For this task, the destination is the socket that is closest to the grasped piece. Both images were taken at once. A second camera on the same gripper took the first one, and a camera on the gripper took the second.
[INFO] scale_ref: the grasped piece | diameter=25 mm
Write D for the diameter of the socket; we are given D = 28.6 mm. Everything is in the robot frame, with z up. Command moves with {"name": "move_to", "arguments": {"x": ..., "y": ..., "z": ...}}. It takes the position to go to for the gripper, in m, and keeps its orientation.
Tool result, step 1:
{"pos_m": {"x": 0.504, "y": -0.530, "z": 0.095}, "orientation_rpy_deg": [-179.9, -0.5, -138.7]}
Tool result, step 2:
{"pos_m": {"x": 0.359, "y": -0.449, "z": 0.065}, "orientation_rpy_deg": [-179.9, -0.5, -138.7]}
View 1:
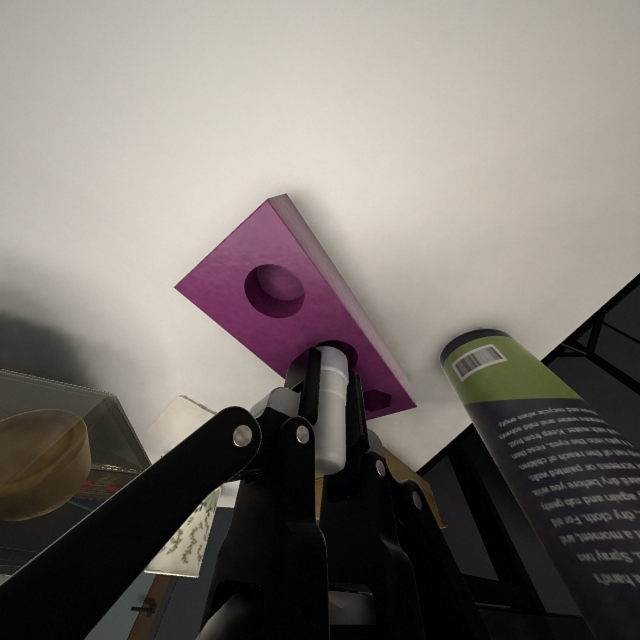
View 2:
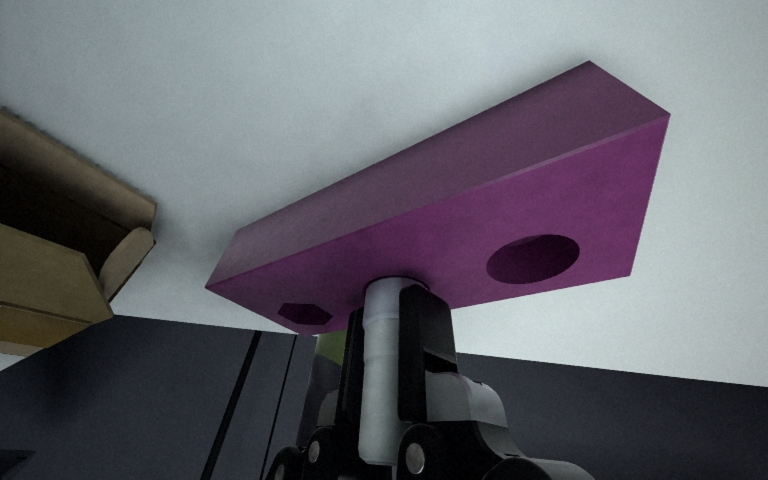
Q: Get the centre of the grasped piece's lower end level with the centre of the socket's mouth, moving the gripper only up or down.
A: {"name": "move_to", "arguments": {"x": 0.359, "y": -0.449, "z": 0.062}}

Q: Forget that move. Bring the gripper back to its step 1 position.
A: {"name": "move_to", "arguments": {"x": 0.504, "y": -0.530, "z": 0.095}}

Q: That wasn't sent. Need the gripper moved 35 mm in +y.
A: {"name": "move_to", "arguments": {"x": 0.359, "y": -0.414, "z": 0.065}}
